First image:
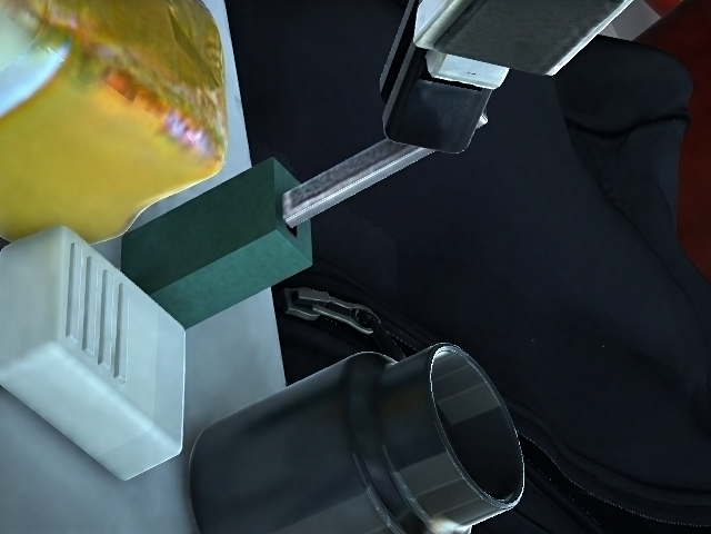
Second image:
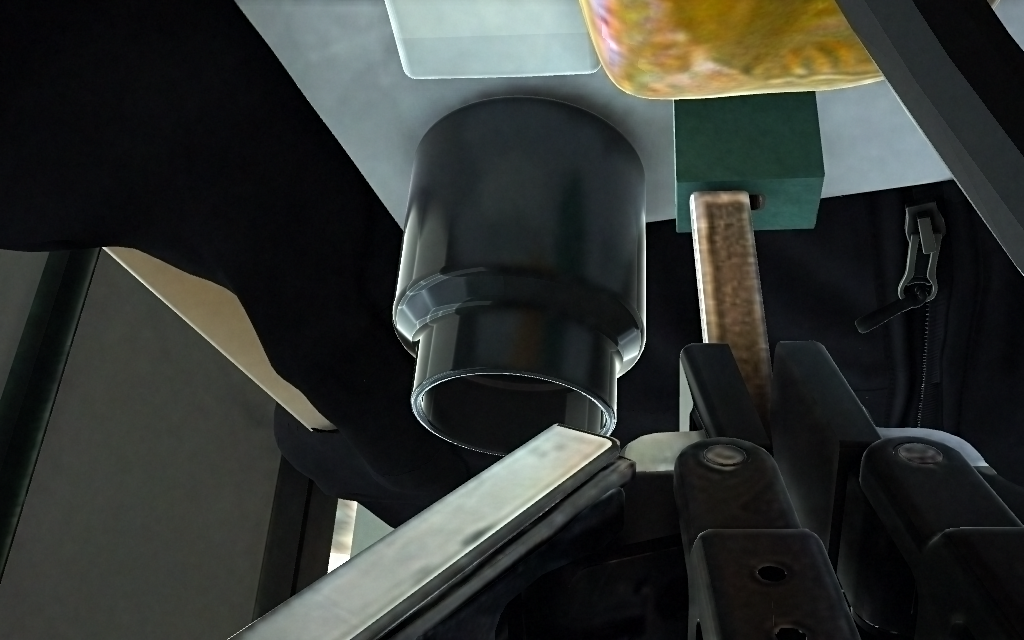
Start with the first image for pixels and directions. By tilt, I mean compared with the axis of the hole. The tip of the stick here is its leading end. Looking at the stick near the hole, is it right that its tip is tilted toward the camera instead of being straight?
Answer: Yes
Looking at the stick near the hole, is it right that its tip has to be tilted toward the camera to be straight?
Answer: No
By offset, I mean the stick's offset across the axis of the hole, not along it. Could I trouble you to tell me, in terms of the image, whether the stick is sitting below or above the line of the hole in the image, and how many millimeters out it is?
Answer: Above, 1.8 mm
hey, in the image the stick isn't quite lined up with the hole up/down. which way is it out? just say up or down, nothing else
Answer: up
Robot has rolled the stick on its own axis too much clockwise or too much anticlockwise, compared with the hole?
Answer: clockwise
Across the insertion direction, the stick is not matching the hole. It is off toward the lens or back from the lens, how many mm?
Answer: Toward the lens, 4.5 mm.
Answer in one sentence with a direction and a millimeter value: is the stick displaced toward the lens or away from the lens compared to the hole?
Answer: It is displaced 4.5 mm toward the lens.
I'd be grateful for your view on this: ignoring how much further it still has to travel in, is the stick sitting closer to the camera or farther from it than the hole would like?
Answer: closer
